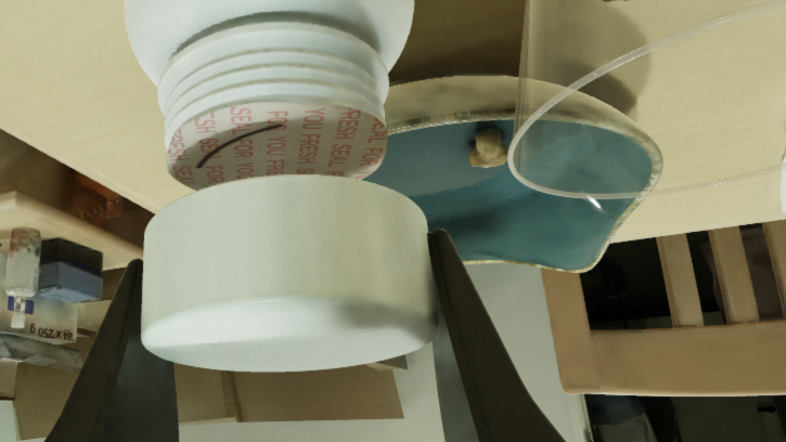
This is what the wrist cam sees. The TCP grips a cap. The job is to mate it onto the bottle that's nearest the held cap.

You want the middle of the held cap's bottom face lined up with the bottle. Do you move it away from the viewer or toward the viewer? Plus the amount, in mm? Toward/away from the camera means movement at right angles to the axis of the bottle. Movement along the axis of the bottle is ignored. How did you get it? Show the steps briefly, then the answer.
Leading end at (284, 239), bottle at (278, 161)
Gap along the axis ≈ 13.0 mm
Pushed straight on, it lands at (280, 166)
Its miss has a component of 4.3 px away from the viewer
Scale that way ≈ 2.54 px/mm
Offset = 4.3 / 2.54 = 1.7 mm
Answer: 1.7 mm toward
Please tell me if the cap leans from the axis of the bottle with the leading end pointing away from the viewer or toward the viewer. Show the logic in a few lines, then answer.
Leading end at (284, 239)
10 mm back along its center line: (287, 299)
If it were straight, that would be at (287, 301)
The difference has a component of 1.1 px toward the viewer
At about 1.39 px/mm, that's 1.1 / 1.39 = 0.8 mm
Its back end leans asin(0.8 / 10) = 5° that way, so its leading end points away from the viewer
Answer: away
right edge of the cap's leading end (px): (424, 233)
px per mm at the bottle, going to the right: 6.1
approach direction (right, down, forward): [-0.04, -0.95, 0.32]
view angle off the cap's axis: 67 deg
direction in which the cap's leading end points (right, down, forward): [-0.03, -0.92, 0.40]
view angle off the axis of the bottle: 65 deg
